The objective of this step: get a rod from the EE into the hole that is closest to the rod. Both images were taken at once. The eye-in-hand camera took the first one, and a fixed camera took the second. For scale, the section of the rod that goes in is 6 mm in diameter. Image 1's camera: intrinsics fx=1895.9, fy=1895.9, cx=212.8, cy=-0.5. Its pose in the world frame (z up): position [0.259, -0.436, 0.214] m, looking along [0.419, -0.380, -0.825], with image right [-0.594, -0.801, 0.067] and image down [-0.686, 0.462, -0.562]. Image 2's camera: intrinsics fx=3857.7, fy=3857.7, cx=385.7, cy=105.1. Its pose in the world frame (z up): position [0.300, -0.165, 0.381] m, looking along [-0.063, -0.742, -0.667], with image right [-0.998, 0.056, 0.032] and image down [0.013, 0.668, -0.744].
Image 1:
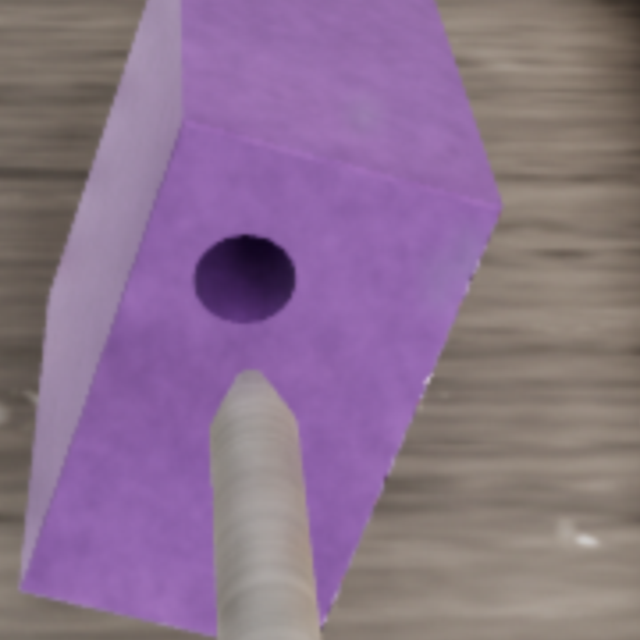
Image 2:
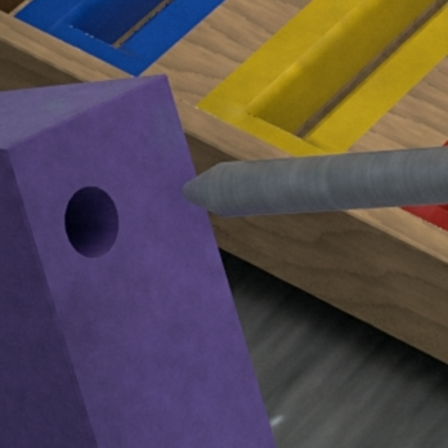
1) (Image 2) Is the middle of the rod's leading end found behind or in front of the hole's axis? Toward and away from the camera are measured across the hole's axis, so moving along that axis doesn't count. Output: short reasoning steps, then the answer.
Image 2: leading end at (187, 192), hole at (91, 222)
Image 1: leading end at (250, 380), hole at (244, 279)
Let g be the gap along the axis, d the offset away from image 2's camera, and s the offset downward in image 2
s ≈ -2.6 mm
In image 2 it looks 10.8 mm out along the axis: 0.66 g + 0.75 d = 10.8
In image 1 it looks -0.2 mm across the axis (right is positive): 0.78 d - 0.62 s = -0.2
Solving: g = 19.0 mm, d = -2.3 mm
Final answer: in front

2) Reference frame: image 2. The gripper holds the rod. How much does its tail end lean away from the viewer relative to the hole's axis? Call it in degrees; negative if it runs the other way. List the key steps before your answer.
Leading end at (187, 192)
30 mm back along its center line: (382, 179)
If it were straight, that would be at (381, 177)
The difference has a component of 1.2 px away from the viewer
At about 6.64 px/mm, that's 1.2 / 6.64 = 0.2 mm
Its tail end leans asin(0.2 / 30) = 0° that way
Final answer: 0
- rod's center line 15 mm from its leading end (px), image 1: (260, 518)
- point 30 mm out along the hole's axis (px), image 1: (262, 521)
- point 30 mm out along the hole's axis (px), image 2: (274, 209)
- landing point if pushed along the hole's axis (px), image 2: (75, 200)
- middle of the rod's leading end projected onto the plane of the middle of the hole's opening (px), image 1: (240, 243)
